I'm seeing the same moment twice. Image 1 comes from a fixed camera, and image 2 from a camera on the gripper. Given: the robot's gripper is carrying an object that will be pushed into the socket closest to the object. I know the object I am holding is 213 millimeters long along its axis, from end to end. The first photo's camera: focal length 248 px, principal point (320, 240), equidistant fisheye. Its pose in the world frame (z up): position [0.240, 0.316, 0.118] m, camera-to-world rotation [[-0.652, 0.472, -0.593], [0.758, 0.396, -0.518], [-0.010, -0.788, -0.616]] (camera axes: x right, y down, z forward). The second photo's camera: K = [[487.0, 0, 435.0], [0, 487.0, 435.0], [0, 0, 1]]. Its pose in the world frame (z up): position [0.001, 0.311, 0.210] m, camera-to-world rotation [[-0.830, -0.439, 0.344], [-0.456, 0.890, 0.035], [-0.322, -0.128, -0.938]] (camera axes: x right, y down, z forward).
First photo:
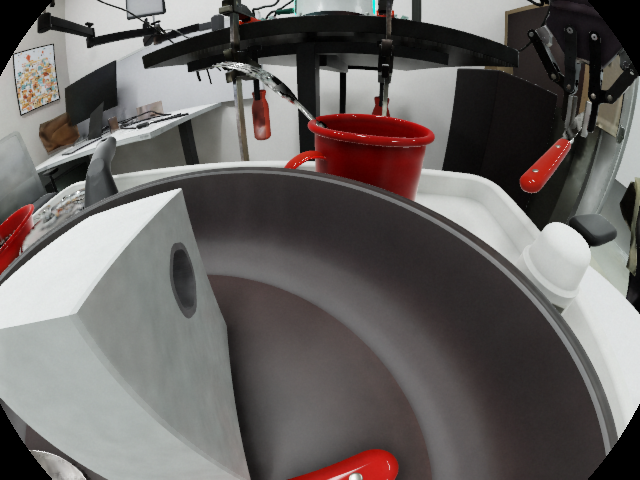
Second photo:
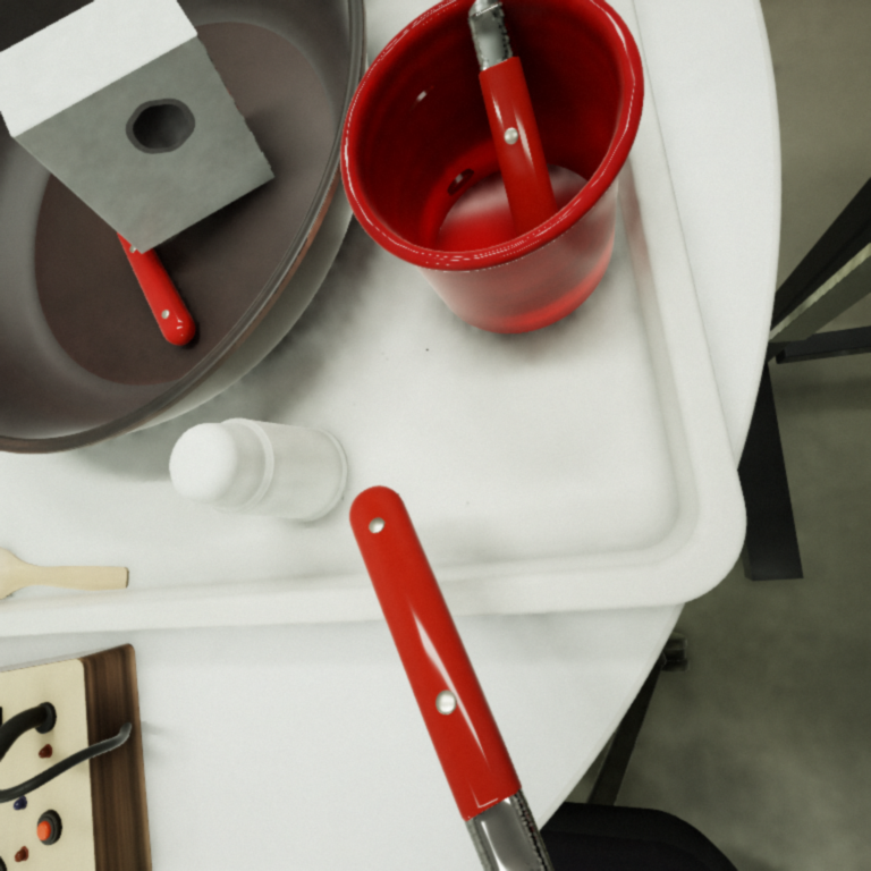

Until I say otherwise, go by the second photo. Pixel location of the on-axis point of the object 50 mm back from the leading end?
(426, 636)

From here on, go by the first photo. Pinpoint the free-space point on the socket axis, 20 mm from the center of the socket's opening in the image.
(244, 263)

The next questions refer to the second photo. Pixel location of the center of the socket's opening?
(161, 127)

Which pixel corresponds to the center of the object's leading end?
(368, 491)

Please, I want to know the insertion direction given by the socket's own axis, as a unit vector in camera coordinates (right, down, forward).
[-0.51, -0.81, 0.29]

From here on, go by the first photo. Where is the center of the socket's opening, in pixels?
(184, 278)

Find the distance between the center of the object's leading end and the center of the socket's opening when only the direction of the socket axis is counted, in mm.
189.8 mm

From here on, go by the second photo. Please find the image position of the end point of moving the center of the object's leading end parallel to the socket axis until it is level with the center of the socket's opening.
(159, 121)

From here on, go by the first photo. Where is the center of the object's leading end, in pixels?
(525, 188)

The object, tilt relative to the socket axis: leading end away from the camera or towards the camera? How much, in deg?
away, 13.2°

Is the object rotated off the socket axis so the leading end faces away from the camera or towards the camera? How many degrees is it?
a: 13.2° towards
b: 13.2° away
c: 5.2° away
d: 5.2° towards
b

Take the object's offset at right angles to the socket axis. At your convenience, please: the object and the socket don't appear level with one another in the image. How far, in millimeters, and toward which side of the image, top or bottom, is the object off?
Toward the top, 2.6 mm

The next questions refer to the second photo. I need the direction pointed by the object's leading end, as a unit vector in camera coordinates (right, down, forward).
[-0.38, -0.66, 0.64]

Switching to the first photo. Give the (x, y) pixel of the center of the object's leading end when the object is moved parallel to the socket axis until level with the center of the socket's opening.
(182, 270)

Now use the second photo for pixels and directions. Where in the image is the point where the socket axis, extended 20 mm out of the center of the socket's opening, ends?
(177, 156)

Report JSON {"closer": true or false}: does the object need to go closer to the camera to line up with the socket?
{"closer": false}

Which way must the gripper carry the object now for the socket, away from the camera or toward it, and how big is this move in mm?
Away from the camera, 2.5 mm.
